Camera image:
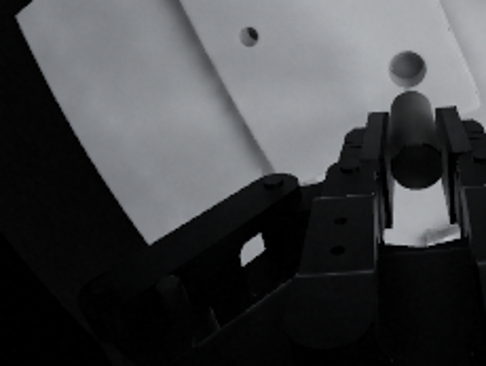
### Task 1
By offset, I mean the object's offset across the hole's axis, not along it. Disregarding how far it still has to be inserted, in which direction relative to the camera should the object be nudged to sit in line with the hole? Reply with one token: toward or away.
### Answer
toward
